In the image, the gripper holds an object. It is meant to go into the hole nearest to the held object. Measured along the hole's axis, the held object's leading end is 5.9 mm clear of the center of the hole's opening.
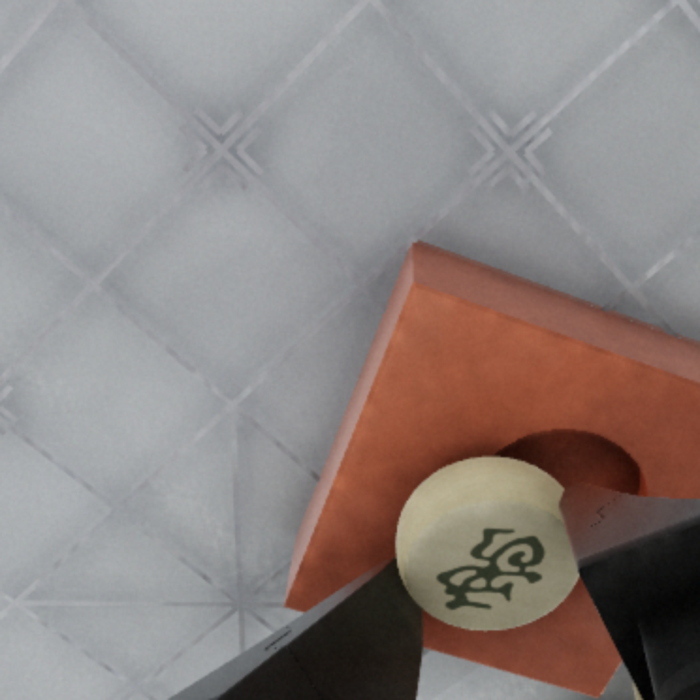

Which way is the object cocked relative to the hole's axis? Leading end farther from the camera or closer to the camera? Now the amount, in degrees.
closer, 6°
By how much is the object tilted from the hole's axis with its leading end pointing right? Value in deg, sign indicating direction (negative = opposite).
0
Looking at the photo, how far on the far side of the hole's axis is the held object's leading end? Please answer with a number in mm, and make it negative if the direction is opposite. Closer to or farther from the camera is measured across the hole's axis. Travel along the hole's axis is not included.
-3.2
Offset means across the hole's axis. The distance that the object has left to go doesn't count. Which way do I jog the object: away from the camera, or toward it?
away
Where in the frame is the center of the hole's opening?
(557, 507)
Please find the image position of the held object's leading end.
(486, 523)
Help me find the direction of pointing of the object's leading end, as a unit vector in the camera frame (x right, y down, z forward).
[-0.02, -0.56, 0.83]
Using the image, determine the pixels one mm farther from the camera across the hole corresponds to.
4.0
